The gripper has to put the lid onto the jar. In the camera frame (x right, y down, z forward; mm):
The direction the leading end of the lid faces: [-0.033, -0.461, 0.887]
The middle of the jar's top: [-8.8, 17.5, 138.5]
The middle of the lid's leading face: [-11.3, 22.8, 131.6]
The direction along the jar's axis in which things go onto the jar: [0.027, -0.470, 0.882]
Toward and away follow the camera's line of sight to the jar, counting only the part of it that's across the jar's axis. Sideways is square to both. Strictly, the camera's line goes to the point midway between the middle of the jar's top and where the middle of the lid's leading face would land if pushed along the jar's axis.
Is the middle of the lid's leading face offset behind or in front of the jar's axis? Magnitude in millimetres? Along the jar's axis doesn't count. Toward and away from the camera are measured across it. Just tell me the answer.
Behind, 1.8 mm
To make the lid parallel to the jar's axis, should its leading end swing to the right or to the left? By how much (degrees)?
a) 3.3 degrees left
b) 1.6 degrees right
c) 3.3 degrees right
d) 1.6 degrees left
c
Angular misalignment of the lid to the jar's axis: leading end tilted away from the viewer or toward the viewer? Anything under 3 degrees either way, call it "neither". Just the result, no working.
neither
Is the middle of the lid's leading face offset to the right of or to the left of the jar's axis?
Left
